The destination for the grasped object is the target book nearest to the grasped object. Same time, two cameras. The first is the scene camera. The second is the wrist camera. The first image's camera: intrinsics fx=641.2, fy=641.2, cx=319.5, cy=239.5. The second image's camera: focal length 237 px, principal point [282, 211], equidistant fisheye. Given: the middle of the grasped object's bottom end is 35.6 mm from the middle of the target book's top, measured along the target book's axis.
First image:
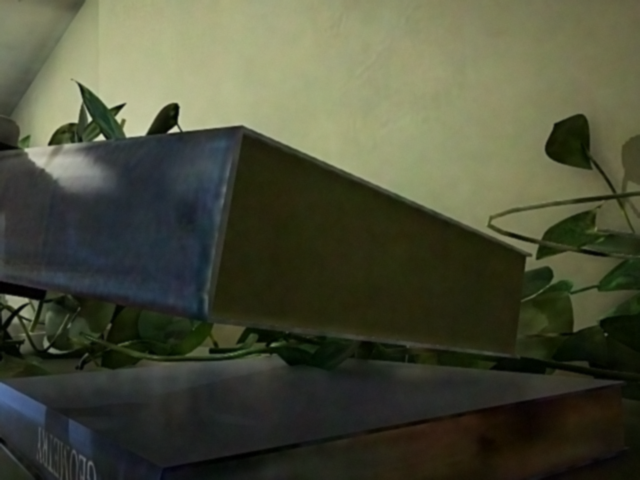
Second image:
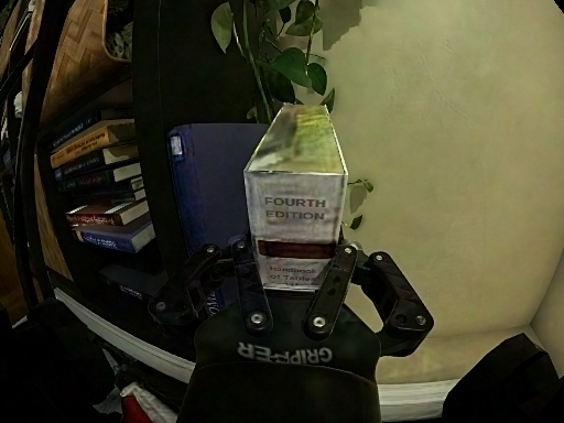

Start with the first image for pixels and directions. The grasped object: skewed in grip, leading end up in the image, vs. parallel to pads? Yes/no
no
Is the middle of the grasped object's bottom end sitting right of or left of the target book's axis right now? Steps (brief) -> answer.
Leading end at [208, 309], target book at [266, 380]
Gap along the axis ≈ 35.6 mm
Pushed straight on, it lands at [209, 383]
Its miss has a component of 57.2 px left
Scale that way ≈ 2.08 px/mm
Offset = 57.2 / 2.08 = 27.5 mm
Answer: left
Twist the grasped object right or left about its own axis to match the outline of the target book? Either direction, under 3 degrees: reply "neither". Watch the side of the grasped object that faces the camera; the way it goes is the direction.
left
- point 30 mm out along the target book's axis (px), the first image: [265, 319]
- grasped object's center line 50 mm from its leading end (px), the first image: [226, 209]
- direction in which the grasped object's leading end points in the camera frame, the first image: [-0.15, 0.98, -0.11]
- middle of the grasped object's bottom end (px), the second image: [276, 227]
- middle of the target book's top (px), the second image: [256, 227]
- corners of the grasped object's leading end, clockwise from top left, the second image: [284, 103], [286, 244], [269, 353], [243, 168]
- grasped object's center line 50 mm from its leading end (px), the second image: [321, 230]
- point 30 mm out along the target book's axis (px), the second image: [278, 228]
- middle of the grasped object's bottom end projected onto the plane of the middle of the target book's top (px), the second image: [247, 226]
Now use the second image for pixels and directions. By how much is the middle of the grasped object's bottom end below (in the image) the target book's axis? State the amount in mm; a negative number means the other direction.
-0.9
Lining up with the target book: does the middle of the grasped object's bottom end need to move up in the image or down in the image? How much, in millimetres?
down, 0.9 mm
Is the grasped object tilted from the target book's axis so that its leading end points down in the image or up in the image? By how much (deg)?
up, 1 degree
